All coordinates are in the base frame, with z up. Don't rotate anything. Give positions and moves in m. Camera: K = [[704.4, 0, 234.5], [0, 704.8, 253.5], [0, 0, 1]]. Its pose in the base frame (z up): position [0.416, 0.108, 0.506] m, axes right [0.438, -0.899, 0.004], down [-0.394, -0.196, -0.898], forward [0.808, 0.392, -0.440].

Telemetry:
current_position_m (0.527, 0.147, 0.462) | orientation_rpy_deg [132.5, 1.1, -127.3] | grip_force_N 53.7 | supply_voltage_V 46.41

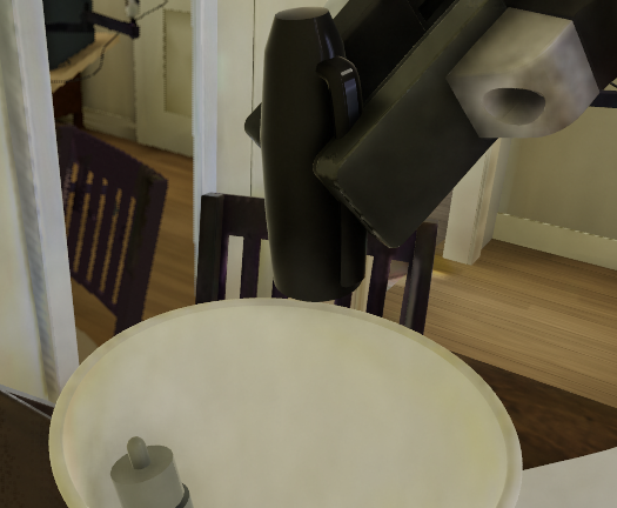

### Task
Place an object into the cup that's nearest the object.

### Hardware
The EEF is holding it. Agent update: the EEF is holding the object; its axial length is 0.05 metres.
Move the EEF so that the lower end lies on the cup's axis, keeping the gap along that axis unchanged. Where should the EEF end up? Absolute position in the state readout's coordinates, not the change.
(0.518, 0.150, 0.462)
